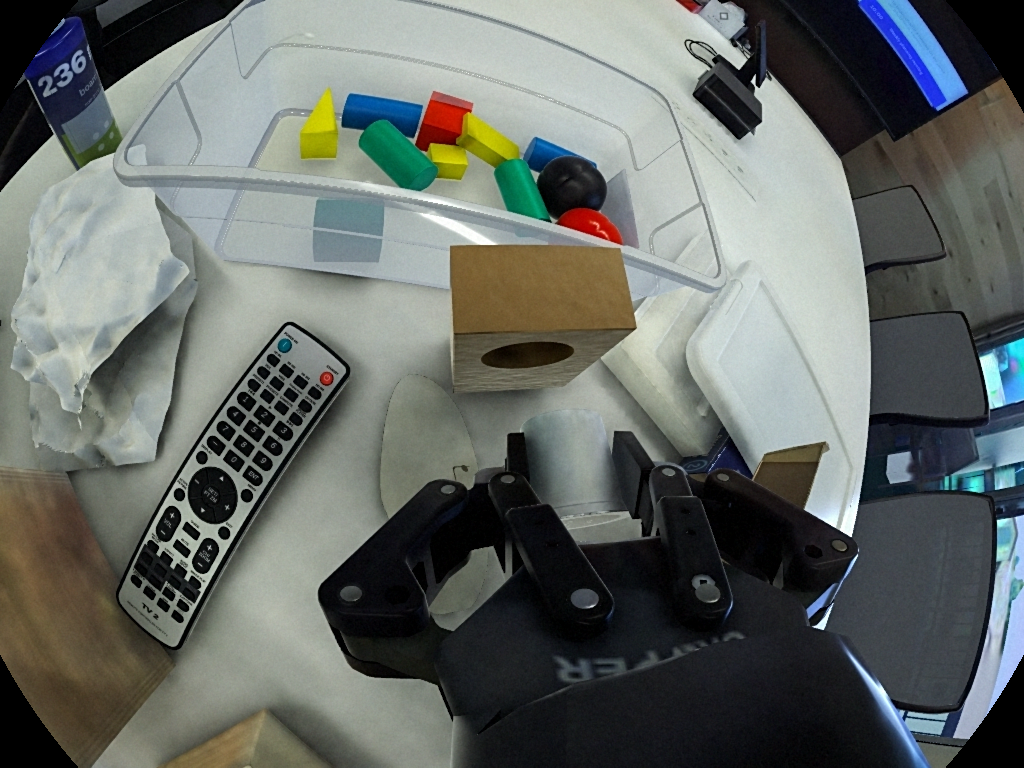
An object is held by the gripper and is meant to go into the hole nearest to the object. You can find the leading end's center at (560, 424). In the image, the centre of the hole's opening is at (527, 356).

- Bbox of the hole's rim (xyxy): [480, 341, 574, 368]
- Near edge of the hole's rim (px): (524, 342)
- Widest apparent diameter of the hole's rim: 94 px
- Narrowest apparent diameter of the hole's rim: 25 px
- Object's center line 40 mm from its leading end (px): (573, 512)
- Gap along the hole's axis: 31.9 mm
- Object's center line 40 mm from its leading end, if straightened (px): (569, 513)
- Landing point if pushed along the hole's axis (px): (552, 355)
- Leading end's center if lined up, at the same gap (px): (534, 426)

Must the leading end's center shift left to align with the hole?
Yes

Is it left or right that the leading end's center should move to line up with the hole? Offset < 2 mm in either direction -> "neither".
Left

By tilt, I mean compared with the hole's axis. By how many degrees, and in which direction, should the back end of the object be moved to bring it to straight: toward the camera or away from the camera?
14.7°, away from the camera

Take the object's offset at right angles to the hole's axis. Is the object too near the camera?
No
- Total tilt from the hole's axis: 14.8 degrees
